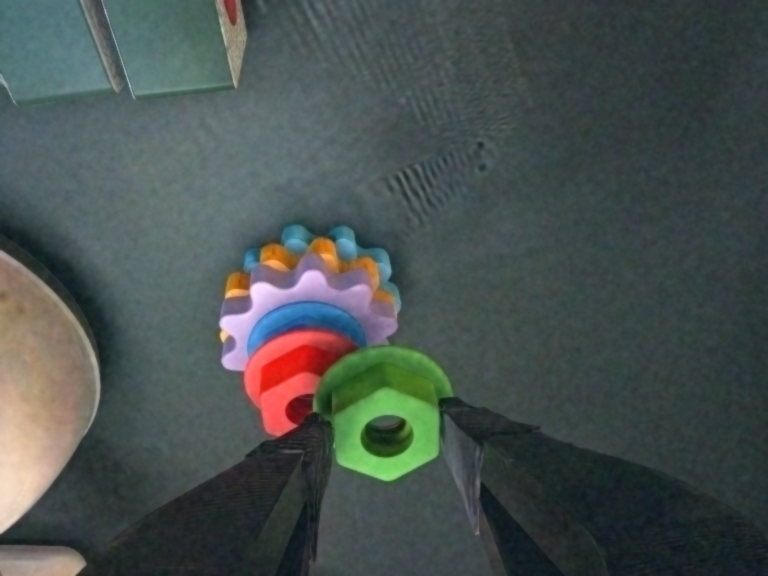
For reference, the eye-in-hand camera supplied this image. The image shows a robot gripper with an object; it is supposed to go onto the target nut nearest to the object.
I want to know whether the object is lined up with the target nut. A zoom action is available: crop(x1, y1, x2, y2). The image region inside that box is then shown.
crop(210, 216, 570, 576)
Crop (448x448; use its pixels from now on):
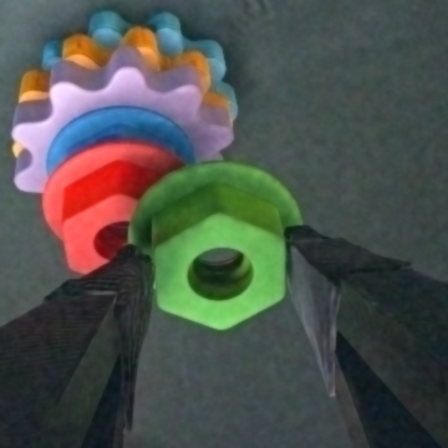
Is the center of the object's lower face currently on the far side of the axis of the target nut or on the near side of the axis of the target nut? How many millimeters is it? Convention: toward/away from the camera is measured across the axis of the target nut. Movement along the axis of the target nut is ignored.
6 mm to the near side
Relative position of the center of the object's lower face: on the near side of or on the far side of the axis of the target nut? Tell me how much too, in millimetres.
6 mm to the near side
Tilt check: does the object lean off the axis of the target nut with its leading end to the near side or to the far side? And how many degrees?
11° to the far side
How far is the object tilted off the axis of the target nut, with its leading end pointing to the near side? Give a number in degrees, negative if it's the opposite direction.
-11
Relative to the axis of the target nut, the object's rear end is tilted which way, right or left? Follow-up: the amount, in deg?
1° left
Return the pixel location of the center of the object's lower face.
(215, 232)
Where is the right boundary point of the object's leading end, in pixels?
(301, 226)
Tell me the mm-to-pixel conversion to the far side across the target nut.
3.3
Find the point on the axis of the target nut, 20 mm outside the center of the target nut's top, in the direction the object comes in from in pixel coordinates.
(124, 324)
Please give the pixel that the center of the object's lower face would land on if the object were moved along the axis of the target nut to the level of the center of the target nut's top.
(212, 215)
